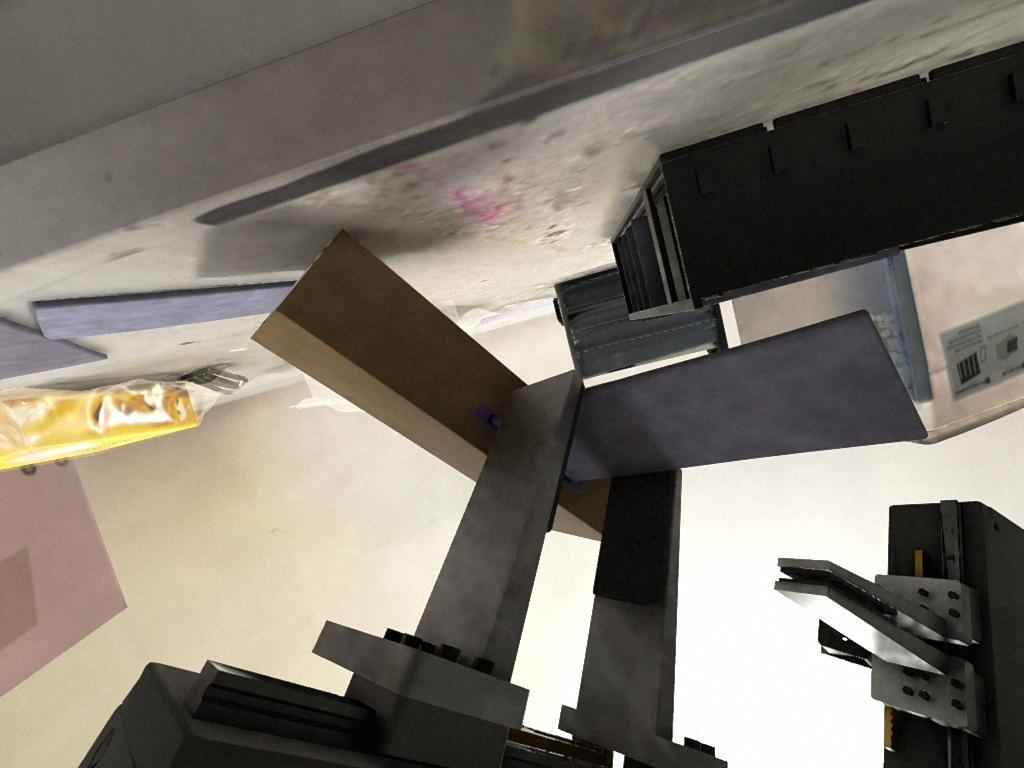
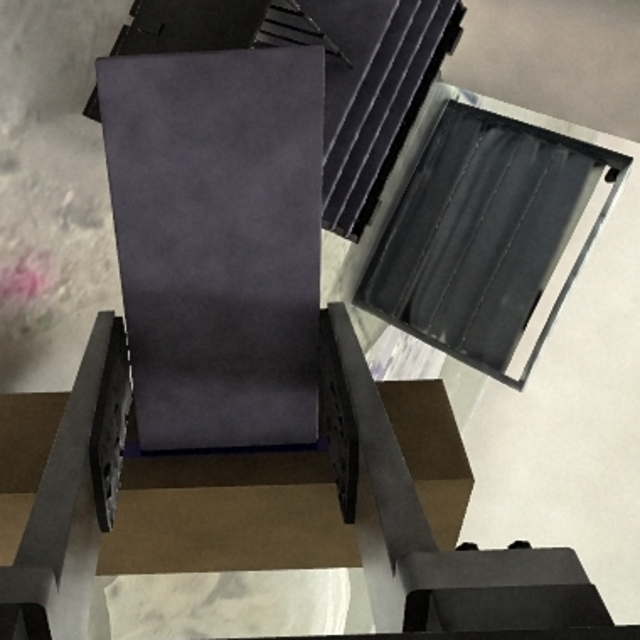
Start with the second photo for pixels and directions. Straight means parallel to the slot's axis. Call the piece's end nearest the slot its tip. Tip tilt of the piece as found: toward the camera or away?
As found, the tip is tilted 10° toward the camera.
